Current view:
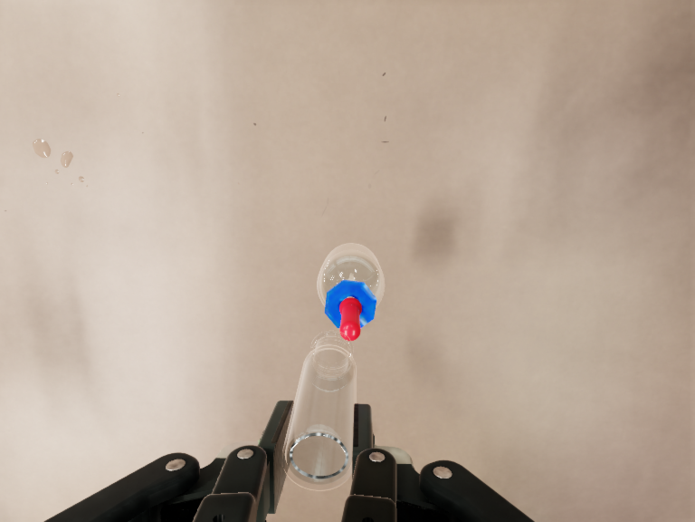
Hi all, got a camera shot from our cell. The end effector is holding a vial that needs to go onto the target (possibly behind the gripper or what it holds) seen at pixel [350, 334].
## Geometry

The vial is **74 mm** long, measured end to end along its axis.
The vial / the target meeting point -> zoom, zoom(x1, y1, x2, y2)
zoom(270, 310, 370, 410)
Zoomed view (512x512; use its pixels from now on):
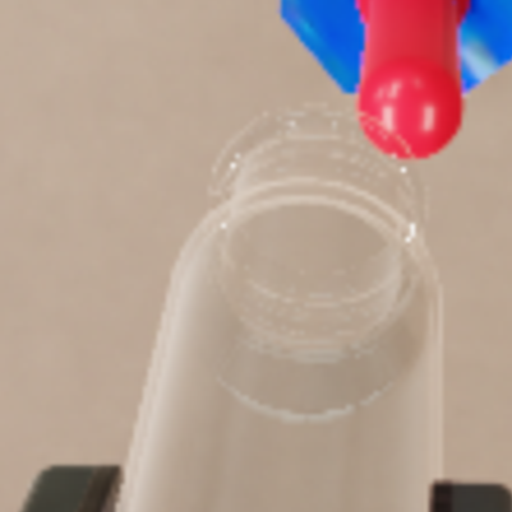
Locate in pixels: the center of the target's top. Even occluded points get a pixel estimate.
(410, 124)
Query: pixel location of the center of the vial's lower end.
(318, 196)
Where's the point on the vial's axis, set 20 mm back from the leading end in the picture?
(304, 311)
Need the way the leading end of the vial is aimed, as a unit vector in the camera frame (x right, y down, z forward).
[0.03, -0.32, 0.95]
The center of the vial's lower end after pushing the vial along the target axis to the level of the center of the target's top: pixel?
(327, 131)
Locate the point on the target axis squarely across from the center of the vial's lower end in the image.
(408, 189)
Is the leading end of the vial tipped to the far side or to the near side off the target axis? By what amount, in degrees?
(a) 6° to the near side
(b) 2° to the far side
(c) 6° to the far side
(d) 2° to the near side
a
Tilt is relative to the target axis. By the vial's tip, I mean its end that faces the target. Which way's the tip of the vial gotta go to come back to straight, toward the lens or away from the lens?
Away
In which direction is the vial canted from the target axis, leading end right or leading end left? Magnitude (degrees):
0°
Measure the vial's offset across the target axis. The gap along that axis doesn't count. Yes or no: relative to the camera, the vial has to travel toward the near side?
Yes
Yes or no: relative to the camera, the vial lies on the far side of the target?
Yes
